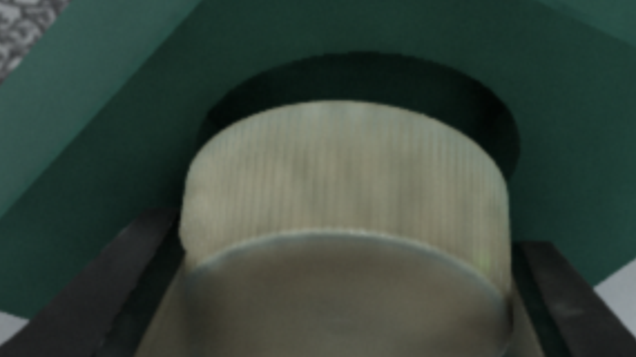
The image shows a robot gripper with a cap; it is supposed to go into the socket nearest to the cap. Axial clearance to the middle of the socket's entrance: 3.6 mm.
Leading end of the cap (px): (346, 199)
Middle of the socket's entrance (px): (357, 155)
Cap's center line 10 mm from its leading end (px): (341, 295)
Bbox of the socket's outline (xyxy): [194, 52, 519, 244]
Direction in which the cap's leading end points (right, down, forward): [0.05, -0.65, 0.76]
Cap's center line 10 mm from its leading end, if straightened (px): (348, 296)
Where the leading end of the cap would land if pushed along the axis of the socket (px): (345, 166)

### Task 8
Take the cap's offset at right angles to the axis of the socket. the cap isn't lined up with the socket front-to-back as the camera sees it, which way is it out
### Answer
back, away from the camera

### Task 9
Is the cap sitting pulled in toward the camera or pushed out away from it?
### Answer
Pushed out away from the camera, 1.8 mm.

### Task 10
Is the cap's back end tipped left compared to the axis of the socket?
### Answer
Yes
